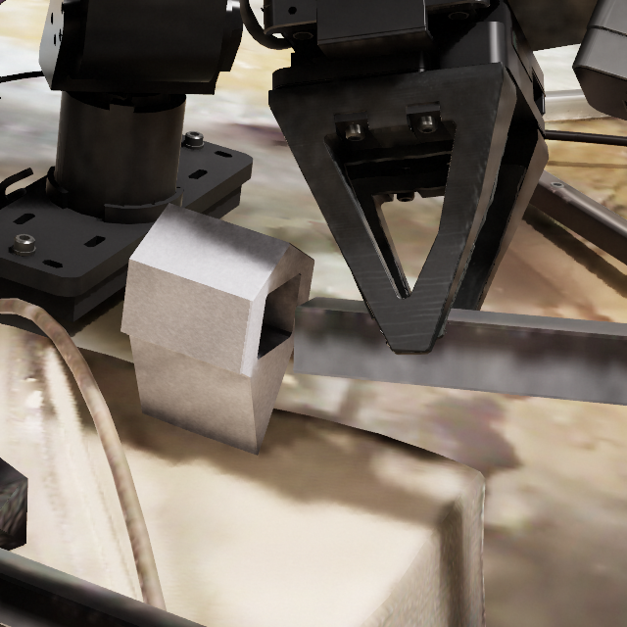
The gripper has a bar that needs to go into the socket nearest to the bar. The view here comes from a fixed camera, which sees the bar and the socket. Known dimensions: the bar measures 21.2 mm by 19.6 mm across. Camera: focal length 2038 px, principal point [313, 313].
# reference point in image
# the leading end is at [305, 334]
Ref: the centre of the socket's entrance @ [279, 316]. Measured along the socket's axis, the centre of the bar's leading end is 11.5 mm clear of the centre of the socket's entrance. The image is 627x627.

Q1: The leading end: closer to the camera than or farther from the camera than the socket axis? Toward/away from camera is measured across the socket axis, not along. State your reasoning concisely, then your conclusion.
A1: Leading end at [305, 334], socket at [279, 316]
Gap along the axis ≈ 11.5 mm
Pushed straight in, it lands at [271, 322]
Its miss has a component of 5.6 px closer to the camera
Scale that way ≈ 1.24 px/mm
Offset = 5.6 / 1.24 = 4.5 mm
Final answer: Closer

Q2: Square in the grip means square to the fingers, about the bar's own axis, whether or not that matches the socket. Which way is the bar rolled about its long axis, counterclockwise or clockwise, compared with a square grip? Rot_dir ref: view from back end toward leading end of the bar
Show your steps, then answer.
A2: Across its leading end, its midline runs from [304, 366] to [306, 301]
Square in the fingers, that would run from [300, 366] to [310, 302]
So it's rolled about 23° counterclockwise
Final answer: Counterclockwise

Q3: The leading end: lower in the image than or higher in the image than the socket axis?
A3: Lower

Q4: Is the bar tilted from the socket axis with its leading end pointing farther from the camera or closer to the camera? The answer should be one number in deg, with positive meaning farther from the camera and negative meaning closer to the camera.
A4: -3

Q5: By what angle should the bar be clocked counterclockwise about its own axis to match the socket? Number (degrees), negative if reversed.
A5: 10

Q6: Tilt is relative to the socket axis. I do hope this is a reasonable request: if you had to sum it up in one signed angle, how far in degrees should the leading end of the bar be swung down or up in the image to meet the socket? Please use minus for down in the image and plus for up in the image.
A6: +13°

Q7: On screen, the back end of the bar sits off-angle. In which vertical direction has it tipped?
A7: Up

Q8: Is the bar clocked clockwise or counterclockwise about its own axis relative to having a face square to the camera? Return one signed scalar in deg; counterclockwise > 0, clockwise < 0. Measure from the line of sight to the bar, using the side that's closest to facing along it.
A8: 12

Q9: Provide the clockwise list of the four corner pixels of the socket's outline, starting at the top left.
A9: [266, 295], [301, 271], [291, 336], [256, 360]

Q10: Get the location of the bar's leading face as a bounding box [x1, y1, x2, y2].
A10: [293, 296, 317, 373]

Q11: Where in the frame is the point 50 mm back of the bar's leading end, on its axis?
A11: [470, 349]

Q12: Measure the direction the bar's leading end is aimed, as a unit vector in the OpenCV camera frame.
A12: [-0.95, -0.08, 0.30]

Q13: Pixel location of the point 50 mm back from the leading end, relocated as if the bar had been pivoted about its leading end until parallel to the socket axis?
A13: [460, 387]
